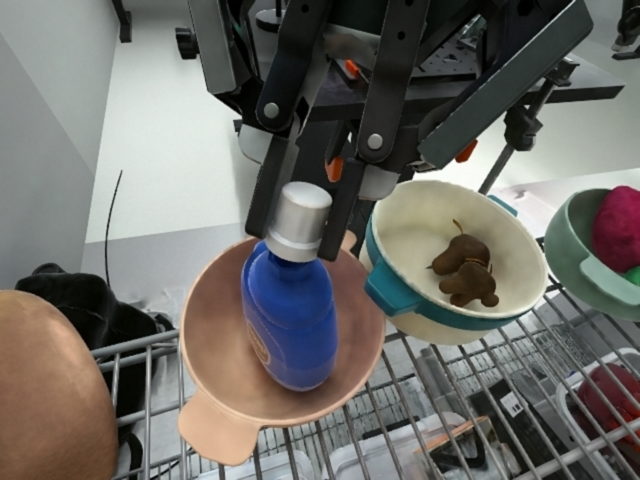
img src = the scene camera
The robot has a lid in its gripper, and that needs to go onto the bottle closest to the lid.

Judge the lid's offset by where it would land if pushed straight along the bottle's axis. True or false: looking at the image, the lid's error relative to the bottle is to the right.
True
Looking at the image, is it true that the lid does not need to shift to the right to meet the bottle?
Yes
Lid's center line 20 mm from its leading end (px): (305, 201)
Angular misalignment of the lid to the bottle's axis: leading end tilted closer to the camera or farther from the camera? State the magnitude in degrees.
Closer, 16.1 deg
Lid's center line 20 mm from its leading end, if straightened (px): (293, 209)
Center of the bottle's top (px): (290, 252)
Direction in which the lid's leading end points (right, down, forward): [-0.27, 0.79, 0.55]
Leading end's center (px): (293, 243)
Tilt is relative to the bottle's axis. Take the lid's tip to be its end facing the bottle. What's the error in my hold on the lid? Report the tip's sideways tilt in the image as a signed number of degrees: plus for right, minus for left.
-12.7°
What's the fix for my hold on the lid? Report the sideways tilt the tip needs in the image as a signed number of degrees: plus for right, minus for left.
12.7°
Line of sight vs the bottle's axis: 35.7 deg
